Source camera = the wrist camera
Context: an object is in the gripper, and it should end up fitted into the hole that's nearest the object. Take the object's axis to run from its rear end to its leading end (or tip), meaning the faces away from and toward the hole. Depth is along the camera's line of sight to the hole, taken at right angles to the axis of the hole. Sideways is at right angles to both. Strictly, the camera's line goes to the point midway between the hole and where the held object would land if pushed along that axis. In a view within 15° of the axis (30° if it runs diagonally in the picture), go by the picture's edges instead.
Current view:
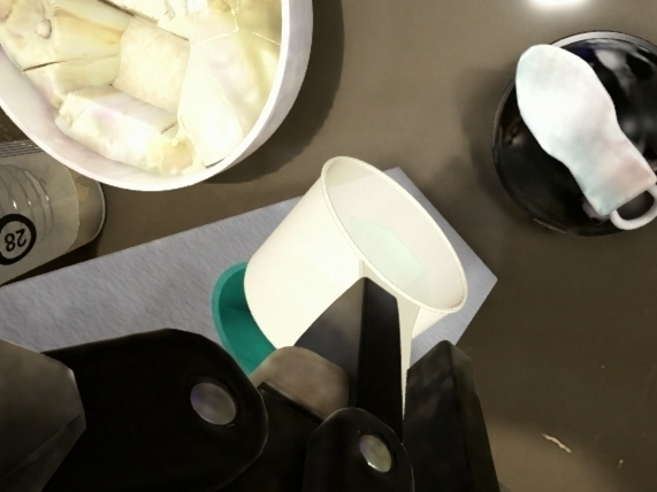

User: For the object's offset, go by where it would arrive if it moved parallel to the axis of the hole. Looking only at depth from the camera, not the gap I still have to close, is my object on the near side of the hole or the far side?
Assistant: It's on the near side.
